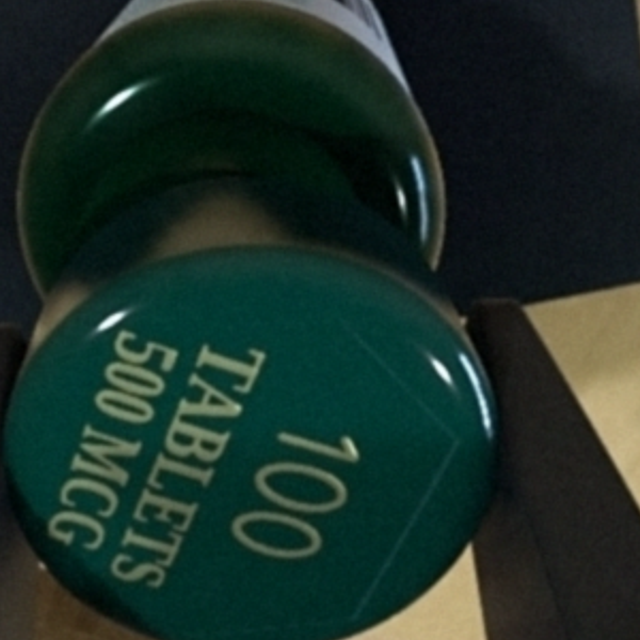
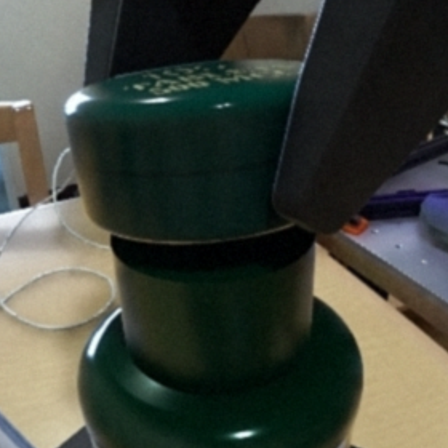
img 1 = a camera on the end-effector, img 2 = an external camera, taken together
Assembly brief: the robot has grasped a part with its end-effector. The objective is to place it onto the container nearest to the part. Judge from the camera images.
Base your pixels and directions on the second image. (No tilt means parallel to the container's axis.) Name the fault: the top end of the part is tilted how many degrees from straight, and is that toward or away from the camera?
3.0 degrees away from the camera
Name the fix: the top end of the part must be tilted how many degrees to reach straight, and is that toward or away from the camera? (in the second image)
3.0 degrees toward the camera
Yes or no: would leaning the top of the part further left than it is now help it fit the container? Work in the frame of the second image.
no
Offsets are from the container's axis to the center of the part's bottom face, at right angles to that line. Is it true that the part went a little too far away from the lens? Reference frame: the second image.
Yes
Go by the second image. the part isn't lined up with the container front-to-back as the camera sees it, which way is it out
back, away from the camera
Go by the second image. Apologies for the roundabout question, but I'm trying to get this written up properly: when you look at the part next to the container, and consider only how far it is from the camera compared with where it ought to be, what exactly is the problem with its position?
It's too far from the camera
